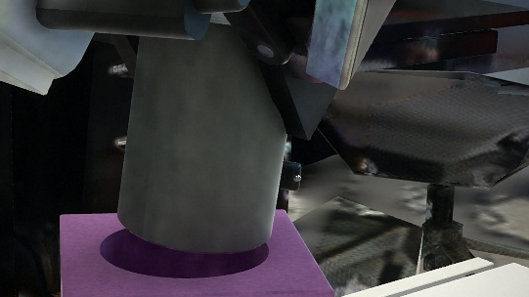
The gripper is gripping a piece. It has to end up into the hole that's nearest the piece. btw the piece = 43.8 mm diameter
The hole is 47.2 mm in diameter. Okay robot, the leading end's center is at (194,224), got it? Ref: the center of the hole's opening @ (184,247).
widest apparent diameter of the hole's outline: 169 px
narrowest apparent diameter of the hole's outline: 57 px
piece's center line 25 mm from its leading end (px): (205,140)
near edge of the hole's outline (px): (184,278)
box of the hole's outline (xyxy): [99, 221, 268, 278]
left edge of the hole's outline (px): (98,246)
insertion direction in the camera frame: [-0.03, 0.96, 0.28]
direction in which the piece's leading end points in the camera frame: [-0.14, 0.94, 0.31]
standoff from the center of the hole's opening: 5 mm
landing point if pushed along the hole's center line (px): (194,241)
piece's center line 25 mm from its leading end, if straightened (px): (195,139)

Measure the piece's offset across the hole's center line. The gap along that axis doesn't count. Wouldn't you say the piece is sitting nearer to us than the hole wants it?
No

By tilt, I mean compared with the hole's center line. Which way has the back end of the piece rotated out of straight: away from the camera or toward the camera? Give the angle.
Toward the camera, 3°

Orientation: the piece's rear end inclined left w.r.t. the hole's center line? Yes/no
no

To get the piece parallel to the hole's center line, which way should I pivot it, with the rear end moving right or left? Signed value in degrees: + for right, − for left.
-7
